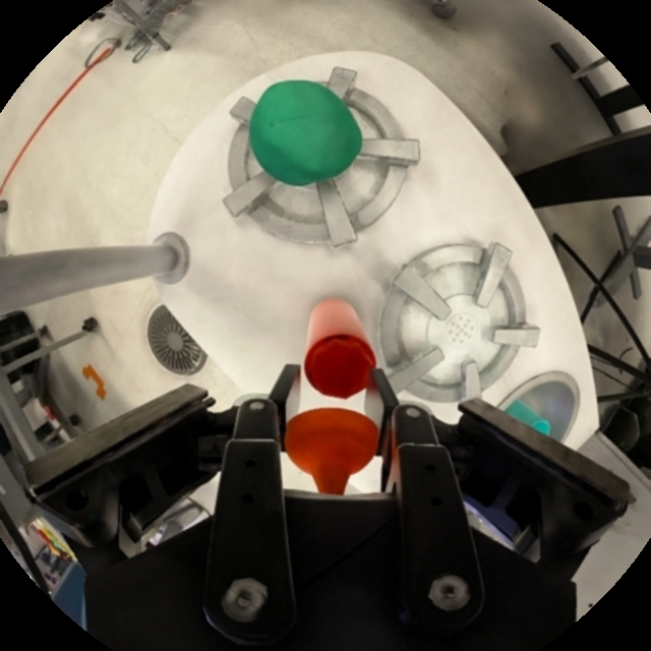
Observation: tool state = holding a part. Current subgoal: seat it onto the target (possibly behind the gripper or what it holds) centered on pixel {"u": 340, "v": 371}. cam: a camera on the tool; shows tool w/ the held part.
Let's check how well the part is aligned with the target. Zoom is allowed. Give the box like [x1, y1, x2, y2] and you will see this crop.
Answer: [210, 270, 480, 540]
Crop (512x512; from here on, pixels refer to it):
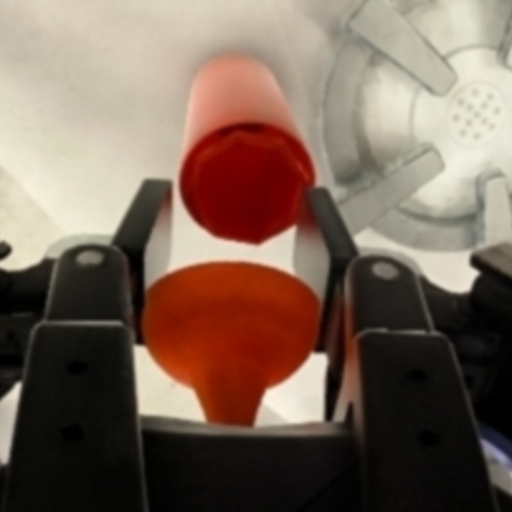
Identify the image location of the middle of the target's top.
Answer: [247, 193]
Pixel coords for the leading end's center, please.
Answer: [230, 319]
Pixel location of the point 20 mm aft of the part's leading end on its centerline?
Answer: [225, 410]
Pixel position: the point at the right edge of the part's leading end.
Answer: [321, 320]
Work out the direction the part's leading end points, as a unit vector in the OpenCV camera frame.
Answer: [0.05, -0.49, 0.87]
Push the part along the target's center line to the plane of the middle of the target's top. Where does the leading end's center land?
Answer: [235, 234]
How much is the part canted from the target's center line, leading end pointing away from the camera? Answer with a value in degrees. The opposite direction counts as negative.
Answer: -13
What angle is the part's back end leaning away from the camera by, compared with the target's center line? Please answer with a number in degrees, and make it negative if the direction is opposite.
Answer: 13
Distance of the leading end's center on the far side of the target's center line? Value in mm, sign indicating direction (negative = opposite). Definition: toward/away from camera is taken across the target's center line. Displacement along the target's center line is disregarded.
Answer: 11.6
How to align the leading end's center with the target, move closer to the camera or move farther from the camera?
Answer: closer
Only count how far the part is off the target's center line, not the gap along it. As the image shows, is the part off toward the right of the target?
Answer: No
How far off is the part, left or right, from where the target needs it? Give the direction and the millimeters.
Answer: 2.5 mm left
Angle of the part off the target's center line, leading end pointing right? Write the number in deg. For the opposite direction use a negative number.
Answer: -1
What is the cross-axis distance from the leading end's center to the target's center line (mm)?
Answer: 11.8 mm
